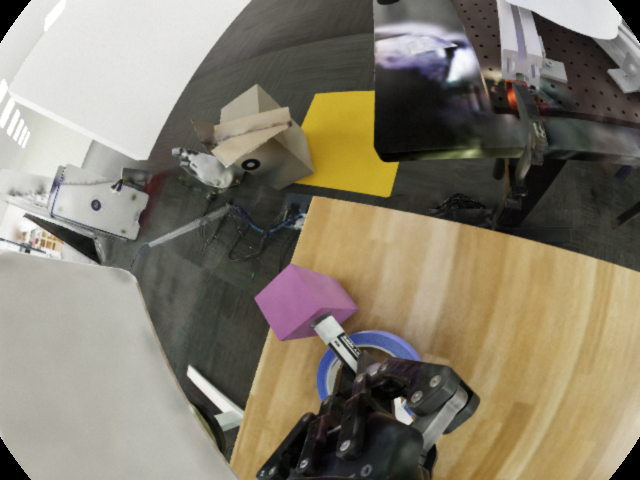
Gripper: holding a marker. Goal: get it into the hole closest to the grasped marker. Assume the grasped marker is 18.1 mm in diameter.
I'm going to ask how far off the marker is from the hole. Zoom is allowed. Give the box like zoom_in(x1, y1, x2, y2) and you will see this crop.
zoom_in(280, 300, 380, 400)
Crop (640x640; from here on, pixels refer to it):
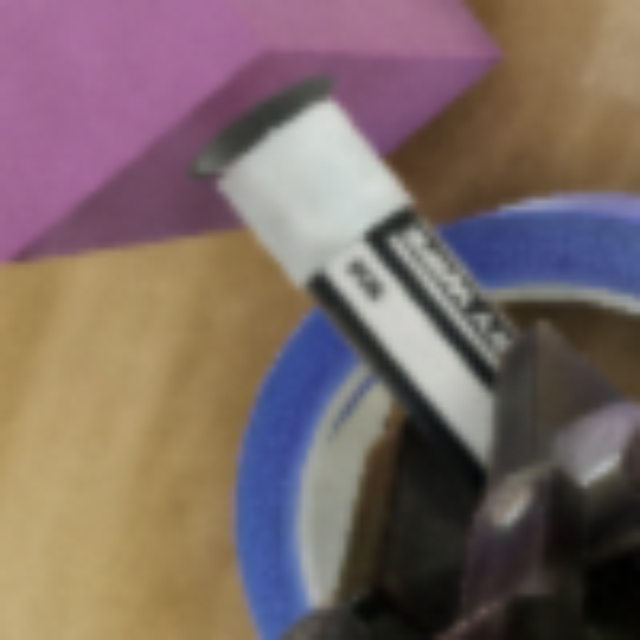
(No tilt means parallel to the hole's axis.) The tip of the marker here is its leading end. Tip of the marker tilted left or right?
Left
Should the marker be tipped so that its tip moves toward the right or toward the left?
Its tip should move toward the right.
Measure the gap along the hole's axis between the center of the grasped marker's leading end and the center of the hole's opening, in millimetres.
3 mm
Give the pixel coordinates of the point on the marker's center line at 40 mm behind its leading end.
(473, 386)
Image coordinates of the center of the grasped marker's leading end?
(275, 143)
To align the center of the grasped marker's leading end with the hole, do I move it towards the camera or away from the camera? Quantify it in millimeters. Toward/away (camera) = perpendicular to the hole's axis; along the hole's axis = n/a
Unclear from this view: probably between 3 mm towards and 12 mm away. I'd look again from closer, or from another side.
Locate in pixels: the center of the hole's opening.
(262, 127)
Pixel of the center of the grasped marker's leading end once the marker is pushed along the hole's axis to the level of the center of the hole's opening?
(264, 127)
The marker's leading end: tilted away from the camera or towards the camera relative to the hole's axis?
Towards
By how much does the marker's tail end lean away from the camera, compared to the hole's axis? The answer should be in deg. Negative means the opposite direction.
5
